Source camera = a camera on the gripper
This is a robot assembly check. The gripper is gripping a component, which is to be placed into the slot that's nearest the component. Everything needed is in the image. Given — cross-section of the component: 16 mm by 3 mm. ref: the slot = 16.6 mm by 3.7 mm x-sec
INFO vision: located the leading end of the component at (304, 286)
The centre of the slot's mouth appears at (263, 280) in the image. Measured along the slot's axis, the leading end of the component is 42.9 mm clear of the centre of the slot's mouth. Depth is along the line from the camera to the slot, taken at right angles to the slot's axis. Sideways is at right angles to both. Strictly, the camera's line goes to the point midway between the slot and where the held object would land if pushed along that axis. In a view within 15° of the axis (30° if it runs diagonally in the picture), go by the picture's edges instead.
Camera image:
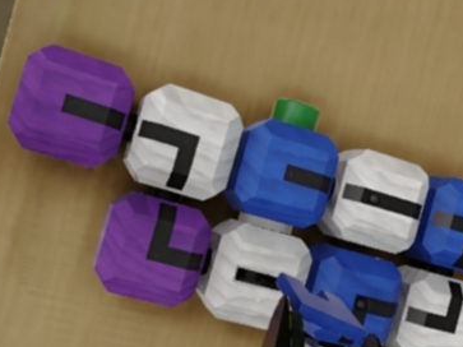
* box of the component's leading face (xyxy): [274, 269, 333, 301]
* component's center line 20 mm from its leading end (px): (328, 319)
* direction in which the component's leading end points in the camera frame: [-0.26, -0.25, 0.93]
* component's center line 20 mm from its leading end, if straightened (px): (334, 301)
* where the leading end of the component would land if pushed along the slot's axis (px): (259, 262)

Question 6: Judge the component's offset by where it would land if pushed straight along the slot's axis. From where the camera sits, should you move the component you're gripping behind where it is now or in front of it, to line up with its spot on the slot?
Behind

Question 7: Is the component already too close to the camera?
Yes

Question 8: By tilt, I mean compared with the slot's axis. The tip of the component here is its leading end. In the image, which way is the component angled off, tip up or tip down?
Tip up

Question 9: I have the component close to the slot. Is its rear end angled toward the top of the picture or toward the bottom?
Bottom

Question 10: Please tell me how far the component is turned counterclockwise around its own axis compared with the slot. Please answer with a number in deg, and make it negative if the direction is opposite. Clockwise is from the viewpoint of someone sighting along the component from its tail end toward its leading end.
-9

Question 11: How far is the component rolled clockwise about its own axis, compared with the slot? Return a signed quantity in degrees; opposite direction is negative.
9
